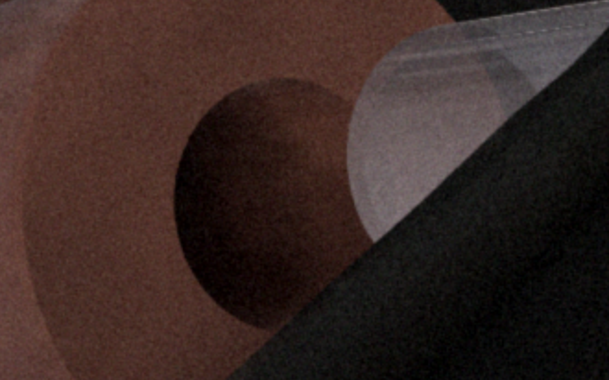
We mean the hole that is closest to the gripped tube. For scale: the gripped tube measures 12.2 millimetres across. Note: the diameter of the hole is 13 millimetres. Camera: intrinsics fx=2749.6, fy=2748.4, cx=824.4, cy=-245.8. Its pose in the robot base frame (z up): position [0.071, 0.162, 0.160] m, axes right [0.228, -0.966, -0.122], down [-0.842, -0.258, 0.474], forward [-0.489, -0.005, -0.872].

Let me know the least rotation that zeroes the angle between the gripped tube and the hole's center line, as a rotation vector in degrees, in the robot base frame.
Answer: [1, 3, 2]
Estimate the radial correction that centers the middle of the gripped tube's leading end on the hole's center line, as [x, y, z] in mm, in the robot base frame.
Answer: [-0.5, -1.5, -1.1]
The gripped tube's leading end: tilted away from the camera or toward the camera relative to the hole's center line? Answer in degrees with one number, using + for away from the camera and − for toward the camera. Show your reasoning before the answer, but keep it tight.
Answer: If it were straight, the gripped tube would be seen about 34° from end-on
It's seen about 34° from end-on
Its rear end leans 34 - 34 = 0°
So: 0
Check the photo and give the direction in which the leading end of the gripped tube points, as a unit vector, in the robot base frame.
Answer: [-0.65, 0.59, -0.49]
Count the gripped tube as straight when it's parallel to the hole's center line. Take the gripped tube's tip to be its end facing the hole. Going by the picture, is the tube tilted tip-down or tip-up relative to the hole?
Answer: tip-up
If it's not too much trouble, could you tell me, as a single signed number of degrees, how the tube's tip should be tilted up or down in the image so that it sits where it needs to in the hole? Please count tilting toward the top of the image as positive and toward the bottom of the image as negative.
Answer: -4°
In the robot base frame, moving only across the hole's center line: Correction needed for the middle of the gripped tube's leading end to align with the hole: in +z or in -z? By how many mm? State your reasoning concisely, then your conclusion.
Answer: Move down in the image ≈ 0.5 mm, along [-0.71, -0.46, 0.53]
Move away from the camera ≈ 1.9 mm, along [-0.10, -0.69, -0.72]
z: 0.5 × 0.53 + 1.9 × -0.72 = -1.1 mm
So: -z, 1.1 mm
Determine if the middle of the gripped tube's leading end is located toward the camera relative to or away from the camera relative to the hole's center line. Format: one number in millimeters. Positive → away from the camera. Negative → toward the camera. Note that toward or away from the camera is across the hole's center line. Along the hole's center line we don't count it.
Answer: -1.9
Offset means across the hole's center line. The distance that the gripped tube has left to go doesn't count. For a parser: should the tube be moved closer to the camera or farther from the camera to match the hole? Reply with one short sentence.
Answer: It should be moved farther from the camera.
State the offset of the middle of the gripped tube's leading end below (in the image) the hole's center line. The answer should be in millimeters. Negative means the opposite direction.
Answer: -0.5
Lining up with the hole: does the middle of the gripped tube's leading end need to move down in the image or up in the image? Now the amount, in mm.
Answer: Down, 0.5 mm
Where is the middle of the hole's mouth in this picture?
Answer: (288, 203)
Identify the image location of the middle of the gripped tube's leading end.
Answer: (461, 155)
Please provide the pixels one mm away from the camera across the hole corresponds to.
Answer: 17.1
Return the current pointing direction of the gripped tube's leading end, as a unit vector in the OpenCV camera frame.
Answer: [-0.66, 0.16, 0.74]
